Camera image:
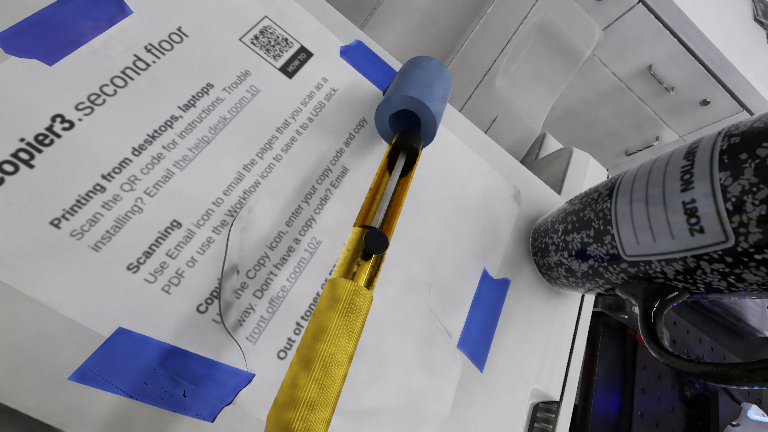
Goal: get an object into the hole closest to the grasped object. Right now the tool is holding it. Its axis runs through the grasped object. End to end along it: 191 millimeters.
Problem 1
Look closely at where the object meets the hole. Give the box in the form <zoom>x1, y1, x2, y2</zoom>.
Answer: <zoom>350, 80, 500, 230</zoom>
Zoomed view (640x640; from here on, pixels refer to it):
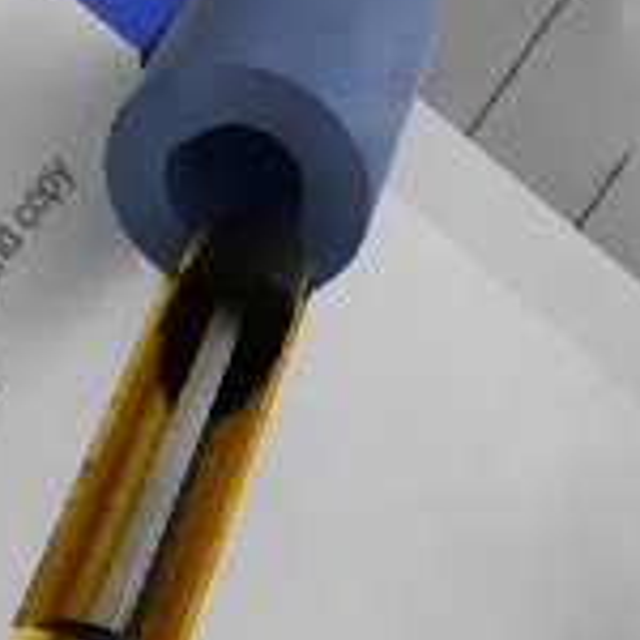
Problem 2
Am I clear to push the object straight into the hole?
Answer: Not yet. Tilt the object's rear end 6° to the near side, pivoting on its leading end. Shift the object 5.4 mm left and 4.3 mm to the near side. Then push it straight in.
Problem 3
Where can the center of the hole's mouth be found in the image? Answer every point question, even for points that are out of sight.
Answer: (235,190)
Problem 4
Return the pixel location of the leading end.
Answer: (252,254)
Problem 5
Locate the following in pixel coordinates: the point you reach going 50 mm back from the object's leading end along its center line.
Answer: (137,543)
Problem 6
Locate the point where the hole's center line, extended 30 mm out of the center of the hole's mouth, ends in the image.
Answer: (170,326)
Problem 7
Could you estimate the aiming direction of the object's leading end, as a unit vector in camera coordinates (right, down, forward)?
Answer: [0.29, -0.76, 0.58]
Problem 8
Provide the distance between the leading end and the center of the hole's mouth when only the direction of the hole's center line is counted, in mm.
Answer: 4.9 mm
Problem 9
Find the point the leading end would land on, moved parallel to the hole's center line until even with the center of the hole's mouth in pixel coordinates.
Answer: (261,233)
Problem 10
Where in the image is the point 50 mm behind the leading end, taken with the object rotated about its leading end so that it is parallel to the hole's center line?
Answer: (140,510)
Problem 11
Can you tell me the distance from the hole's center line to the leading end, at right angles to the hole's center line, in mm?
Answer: 6.9 mm
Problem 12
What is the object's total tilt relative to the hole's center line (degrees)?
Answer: 6°
